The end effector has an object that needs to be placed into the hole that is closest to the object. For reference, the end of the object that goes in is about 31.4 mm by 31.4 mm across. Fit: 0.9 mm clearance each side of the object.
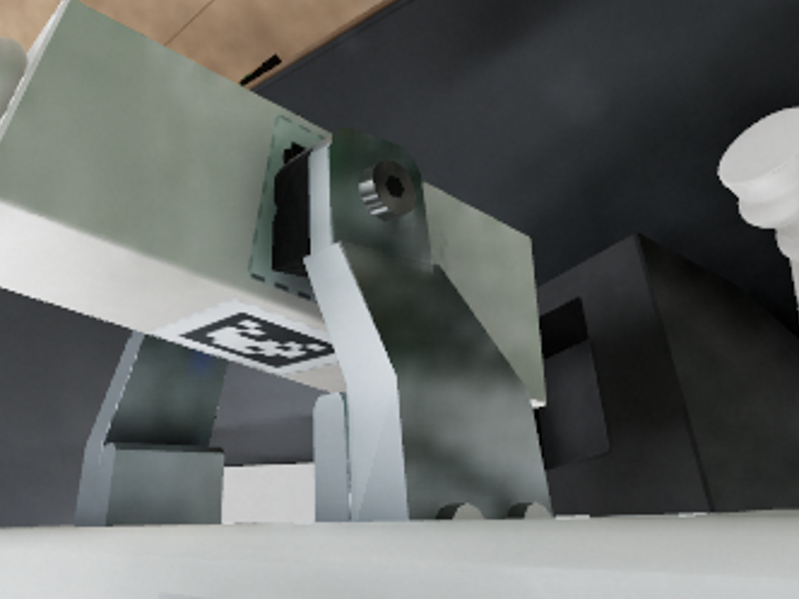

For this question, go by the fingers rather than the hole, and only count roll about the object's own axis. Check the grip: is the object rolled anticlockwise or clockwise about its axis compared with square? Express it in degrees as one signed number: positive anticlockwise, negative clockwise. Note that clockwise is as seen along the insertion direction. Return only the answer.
-1.2
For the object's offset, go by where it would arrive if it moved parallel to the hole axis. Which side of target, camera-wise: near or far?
Near.
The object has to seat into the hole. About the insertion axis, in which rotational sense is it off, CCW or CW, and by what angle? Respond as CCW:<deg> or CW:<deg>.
CW:7.7
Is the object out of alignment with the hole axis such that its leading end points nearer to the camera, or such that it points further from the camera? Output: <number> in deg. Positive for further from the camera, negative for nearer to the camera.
10.0
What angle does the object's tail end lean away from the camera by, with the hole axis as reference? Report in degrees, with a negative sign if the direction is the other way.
-10.0
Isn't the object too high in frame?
Yes
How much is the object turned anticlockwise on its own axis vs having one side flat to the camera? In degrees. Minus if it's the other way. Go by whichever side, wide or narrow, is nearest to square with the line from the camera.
26.2
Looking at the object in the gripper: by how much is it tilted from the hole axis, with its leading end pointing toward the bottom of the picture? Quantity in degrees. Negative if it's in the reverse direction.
-1.4
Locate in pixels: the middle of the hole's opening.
[539, 389]
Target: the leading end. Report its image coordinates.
[476, 329]
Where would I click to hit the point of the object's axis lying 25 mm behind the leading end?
[384, 291]
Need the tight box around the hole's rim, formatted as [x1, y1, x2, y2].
[486, 295, 610, 486]
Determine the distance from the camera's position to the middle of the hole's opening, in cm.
17.7 cm
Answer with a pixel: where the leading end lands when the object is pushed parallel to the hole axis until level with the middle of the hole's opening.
[586, 379]
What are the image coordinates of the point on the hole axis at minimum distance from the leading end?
[434, 344]
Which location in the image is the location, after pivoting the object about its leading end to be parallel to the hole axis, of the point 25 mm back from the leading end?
[374, 284]
